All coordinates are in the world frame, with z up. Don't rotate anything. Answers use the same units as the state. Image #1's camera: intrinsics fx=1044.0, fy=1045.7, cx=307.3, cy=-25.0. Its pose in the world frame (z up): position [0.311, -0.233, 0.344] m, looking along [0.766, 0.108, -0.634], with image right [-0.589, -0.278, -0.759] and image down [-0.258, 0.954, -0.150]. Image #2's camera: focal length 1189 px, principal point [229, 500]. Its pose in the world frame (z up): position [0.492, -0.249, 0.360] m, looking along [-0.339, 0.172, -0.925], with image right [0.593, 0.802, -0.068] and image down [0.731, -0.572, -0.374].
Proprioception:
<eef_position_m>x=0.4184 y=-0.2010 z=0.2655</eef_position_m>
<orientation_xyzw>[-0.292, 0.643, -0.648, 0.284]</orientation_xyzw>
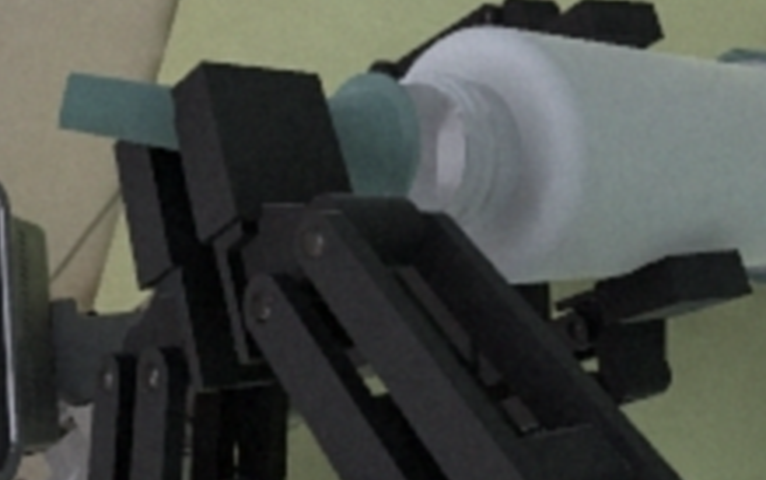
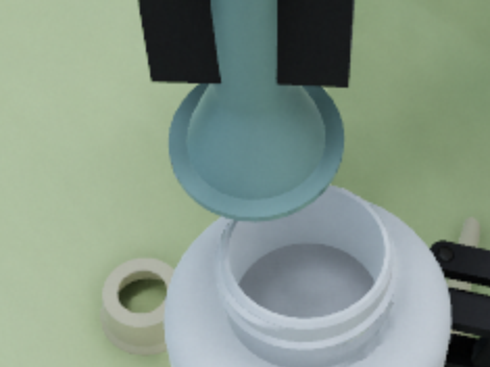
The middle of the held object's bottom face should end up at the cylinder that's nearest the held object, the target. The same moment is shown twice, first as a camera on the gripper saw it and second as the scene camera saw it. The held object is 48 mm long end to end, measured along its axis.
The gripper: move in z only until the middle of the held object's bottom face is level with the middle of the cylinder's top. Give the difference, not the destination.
x=0.0000 y=0.0000 z=-0.0170
